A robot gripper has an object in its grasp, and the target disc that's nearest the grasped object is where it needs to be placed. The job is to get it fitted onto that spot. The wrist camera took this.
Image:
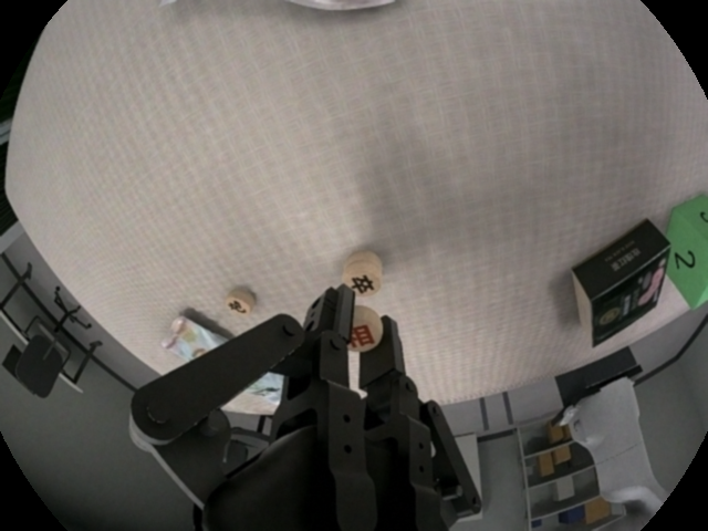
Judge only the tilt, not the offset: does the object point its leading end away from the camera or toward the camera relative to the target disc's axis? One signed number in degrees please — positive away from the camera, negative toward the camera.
+11
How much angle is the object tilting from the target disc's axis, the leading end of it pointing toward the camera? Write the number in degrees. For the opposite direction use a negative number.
-11
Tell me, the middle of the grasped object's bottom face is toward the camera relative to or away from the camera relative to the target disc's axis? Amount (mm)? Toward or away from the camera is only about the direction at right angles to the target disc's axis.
4.4 mm toward
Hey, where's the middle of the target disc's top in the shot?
(361, 284)
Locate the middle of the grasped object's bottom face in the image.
(357, 322)
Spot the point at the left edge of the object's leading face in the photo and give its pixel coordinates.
(334, 320)
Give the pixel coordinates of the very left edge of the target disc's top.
(342, 283)
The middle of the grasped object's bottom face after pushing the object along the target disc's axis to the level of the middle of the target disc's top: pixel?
(361, 279)
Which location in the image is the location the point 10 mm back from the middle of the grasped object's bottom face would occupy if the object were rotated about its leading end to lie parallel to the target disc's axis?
(356, 338)
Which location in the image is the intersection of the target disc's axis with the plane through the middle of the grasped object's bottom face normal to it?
(358, 327)
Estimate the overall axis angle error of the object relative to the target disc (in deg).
11
